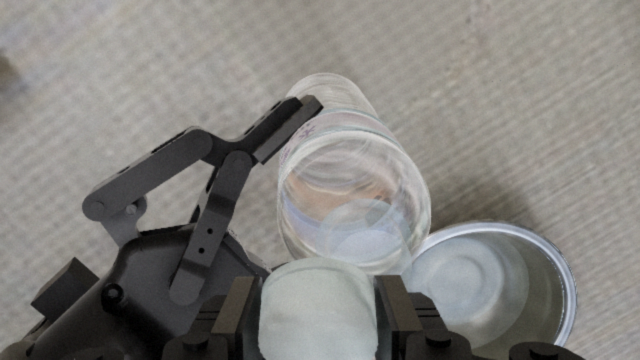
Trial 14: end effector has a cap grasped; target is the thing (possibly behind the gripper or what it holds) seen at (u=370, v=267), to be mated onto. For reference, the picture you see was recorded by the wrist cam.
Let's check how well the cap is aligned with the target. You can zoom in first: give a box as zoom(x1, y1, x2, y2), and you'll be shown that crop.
zoom(160, 40, 480, 360)
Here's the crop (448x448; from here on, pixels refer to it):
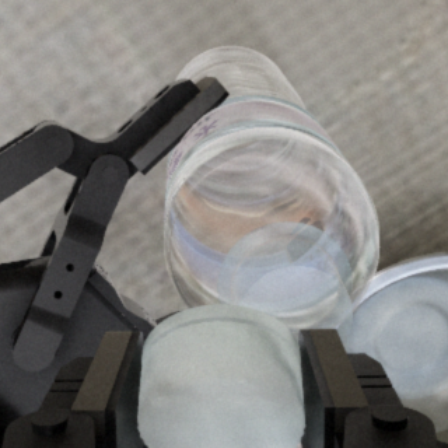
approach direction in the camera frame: [-0.06, -0.32, 0.95]
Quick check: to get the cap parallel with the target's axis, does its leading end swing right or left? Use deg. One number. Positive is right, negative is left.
-8
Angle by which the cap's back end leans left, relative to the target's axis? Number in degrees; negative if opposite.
8
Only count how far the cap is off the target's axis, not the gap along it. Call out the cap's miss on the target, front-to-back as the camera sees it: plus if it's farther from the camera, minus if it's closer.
-4.1 mm
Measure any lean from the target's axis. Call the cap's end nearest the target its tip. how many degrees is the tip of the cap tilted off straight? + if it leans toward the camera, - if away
+19°
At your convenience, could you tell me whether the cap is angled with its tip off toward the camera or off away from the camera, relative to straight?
Toward
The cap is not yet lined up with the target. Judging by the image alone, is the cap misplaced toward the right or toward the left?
Toward the left
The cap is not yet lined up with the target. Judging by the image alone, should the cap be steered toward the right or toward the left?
Toward the right
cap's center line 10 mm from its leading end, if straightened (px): (224, 387)
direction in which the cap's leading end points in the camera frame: [0.01, -0.63, 0.78]
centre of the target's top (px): (295, 318)
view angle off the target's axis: 29 degrees
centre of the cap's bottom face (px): (221, 359)
